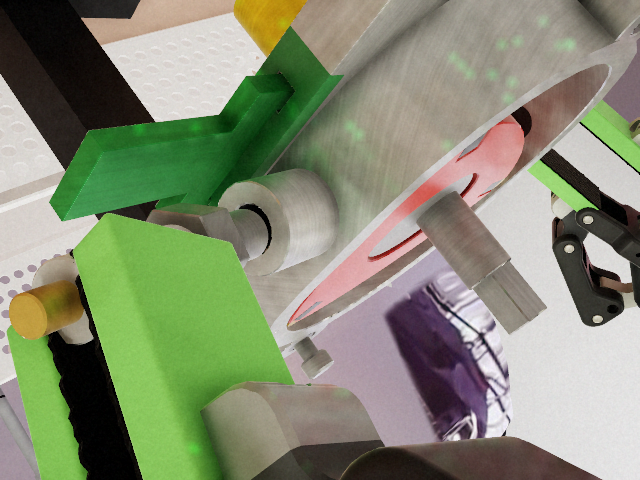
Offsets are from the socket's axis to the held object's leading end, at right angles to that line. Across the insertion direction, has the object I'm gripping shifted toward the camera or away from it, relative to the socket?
It has shifted toward the camera.

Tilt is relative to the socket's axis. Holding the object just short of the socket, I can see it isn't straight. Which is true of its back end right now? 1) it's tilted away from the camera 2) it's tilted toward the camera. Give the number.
2

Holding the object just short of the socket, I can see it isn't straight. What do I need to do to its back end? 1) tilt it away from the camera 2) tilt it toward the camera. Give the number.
1
